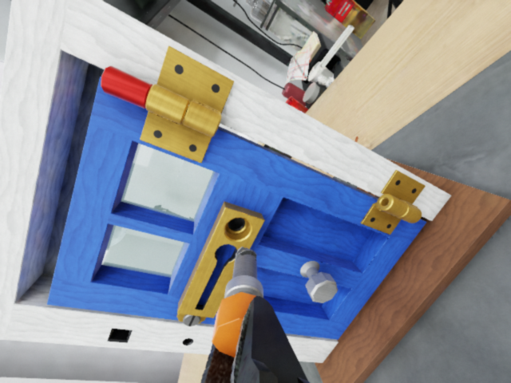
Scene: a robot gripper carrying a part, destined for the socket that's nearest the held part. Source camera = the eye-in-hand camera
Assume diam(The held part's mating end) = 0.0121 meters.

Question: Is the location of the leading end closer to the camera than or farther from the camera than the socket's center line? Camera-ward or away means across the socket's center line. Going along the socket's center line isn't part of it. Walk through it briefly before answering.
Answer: Leading end at x=246, y=249, socket at x=238, y=229
Gap along the axis ≈ 25.1 mm
Pushed straight in, it lands at x=239, y=226
Its miss has a component of 2.2 px closer to the camera
Scale that way ≈ 1.23 px/mm
Offset = 2.2 / 1.23 = 1.8 mm
Answer: closer

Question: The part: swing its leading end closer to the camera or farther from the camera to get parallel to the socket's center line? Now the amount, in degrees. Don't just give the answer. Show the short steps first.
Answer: Leading end at x=246, y=249
30 mm back along its center line: x=244, y=287
If it were straight, that would be at x=257, y=288
The difference has a component of 4.1 px closer to the camera
At about 1.58 px/mm, that's 4.1 / 1.58 = 2.6 mm
Its tail end leans asin(2.6 / 30) = 5° that way, so its leading end points farther from the camera
Answer: closer, 5°

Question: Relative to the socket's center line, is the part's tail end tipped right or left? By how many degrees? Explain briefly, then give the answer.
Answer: Leading end at x=246, y=249
30 mm back along its center line: x=244, y=287
If it were straight, that would be at x=257, y=288
The difference has a component of 12.4 px left
At about 2.19 px/mm, that's 12.4 / 2.19 = 5.7 mm
Its tail end leans asin(5.7 / 30) = 11° that way, so its leading end points right
Answer: left, 11°
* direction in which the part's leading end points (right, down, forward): [-0.01, -0.34, 0.94]
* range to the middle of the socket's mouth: 15.6 cm
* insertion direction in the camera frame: [-0.21, -0.38, 0.90]
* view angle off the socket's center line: 33°
